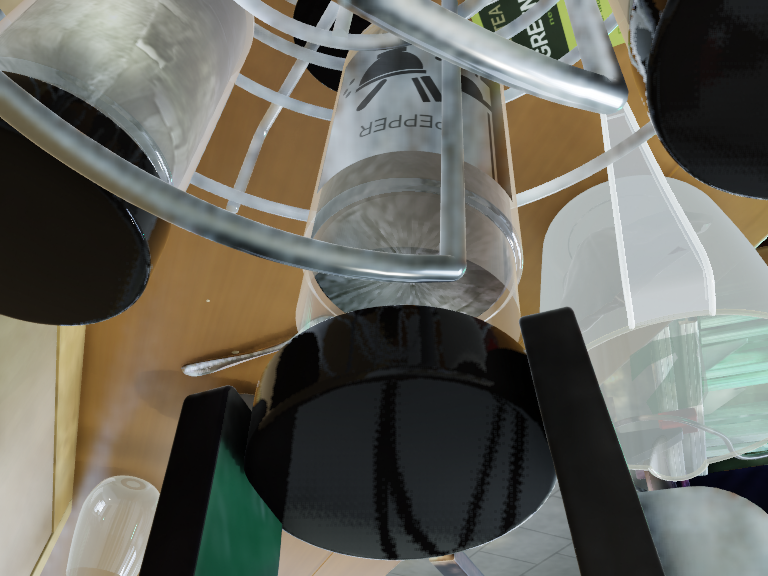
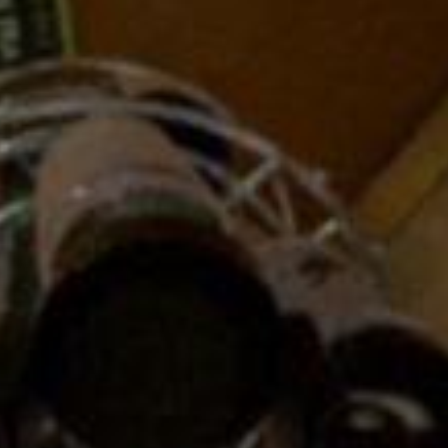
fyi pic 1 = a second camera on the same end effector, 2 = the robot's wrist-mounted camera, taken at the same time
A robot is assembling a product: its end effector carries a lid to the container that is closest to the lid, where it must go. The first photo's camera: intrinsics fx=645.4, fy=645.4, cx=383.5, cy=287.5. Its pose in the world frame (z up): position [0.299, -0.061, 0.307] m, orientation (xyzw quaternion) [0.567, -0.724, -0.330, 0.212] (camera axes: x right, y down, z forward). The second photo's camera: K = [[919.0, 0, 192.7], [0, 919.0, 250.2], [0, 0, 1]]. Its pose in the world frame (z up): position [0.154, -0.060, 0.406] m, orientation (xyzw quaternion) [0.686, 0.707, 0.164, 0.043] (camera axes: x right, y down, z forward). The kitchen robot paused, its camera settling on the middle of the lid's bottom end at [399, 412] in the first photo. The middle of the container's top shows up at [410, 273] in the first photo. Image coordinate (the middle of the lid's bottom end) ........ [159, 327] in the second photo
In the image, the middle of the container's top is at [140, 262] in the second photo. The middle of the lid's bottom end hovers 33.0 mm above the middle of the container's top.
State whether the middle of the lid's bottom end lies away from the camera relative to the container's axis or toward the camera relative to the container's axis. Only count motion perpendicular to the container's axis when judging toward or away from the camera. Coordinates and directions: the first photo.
Toward

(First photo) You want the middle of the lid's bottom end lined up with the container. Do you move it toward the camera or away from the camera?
Away

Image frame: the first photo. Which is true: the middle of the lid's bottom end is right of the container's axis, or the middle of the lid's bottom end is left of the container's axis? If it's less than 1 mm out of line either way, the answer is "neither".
neither

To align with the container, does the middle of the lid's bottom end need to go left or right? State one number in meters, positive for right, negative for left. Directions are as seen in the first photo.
0.0005

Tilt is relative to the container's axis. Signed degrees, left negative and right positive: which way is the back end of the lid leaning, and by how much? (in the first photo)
+5°

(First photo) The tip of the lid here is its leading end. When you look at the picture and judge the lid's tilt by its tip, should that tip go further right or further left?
The tip should go further right.

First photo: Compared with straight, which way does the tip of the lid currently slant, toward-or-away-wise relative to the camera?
Away from the camera

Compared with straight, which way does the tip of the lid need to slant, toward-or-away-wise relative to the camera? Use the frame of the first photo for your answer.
Toward the camera
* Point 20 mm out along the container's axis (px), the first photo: [405, 355]
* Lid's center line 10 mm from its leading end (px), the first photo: [402, 467]
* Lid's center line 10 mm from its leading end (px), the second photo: [159, 354]
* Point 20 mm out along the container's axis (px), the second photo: [151, 293]
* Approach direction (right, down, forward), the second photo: [-0.16, -0.29, 0.94]
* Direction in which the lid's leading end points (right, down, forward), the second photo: [-0.04, -0.38, 0.92]
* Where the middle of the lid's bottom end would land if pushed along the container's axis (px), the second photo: [139, 271]
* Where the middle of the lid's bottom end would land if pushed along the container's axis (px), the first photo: [408, 265]
